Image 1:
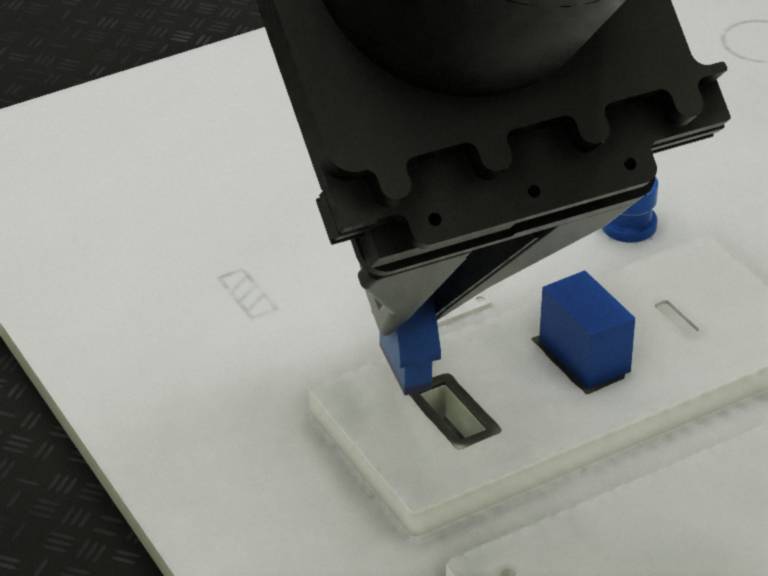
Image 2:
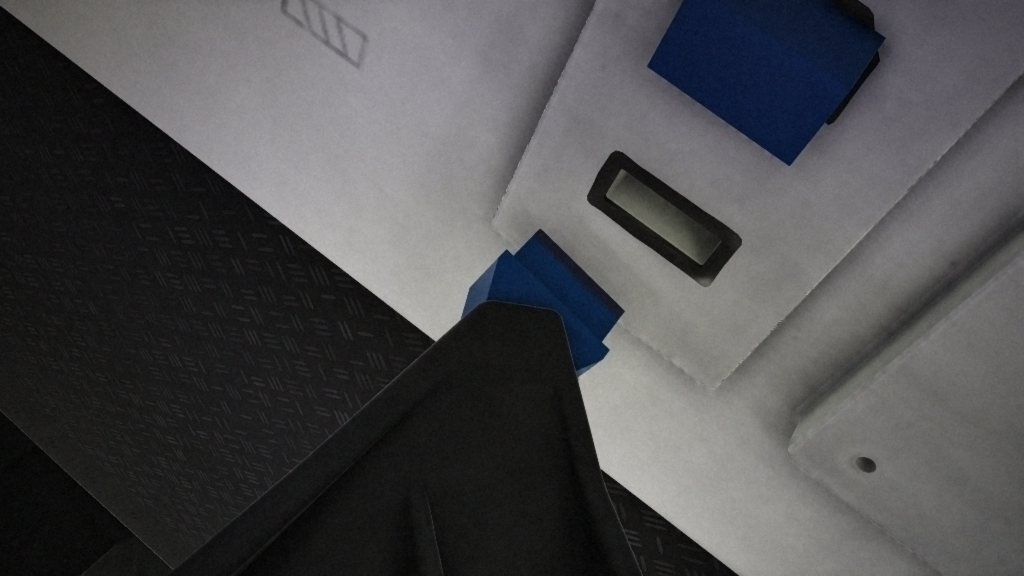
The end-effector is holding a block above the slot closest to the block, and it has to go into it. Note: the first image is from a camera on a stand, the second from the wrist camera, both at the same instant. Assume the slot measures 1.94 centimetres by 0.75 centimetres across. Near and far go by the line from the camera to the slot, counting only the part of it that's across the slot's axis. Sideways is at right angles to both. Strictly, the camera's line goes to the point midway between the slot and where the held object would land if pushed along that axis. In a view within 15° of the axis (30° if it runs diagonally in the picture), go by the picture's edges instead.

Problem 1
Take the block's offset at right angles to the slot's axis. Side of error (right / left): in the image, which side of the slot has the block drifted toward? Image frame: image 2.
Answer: Left
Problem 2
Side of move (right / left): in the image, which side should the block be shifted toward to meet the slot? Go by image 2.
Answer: Right
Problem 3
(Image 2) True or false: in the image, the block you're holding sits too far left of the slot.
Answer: True
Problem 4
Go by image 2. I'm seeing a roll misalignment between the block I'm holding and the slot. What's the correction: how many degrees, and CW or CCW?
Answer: 12° CCW
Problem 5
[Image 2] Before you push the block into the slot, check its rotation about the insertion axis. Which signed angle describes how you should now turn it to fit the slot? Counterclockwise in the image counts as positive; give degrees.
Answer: +12°
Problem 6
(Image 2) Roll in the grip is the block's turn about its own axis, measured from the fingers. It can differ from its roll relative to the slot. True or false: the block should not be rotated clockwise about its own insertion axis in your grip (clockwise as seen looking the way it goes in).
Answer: True
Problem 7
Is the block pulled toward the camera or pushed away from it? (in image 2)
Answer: pushed
